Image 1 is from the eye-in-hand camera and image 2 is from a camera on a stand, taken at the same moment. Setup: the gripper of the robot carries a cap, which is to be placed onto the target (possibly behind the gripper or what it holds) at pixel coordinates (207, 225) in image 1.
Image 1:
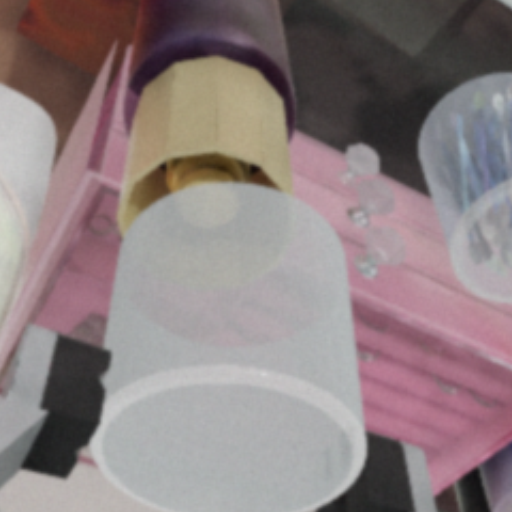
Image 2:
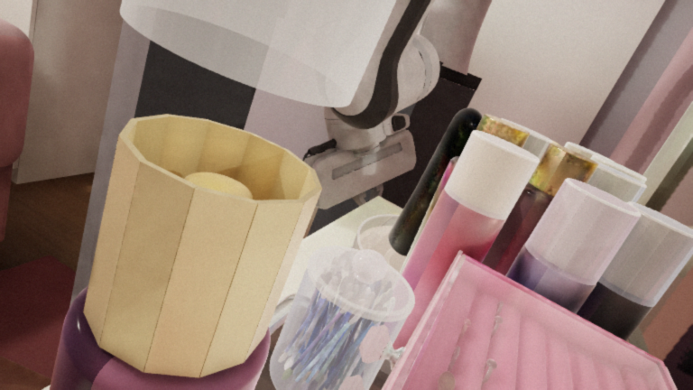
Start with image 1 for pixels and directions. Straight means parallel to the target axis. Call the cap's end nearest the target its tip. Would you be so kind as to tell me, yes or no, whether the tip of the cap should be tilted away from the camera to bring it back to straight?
Yes
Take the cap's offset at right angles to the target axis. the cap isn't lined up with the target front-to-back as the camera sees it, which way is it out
forward, toward the camera
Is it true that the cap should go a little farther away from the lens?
Yes
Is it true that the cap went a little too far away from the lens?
No
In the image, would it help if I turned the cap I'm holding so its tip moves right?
No
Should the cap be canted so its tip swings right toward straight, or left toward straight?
Left
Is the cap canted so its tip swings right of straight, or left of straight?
Right
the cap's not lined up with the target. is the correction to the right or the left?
to the left
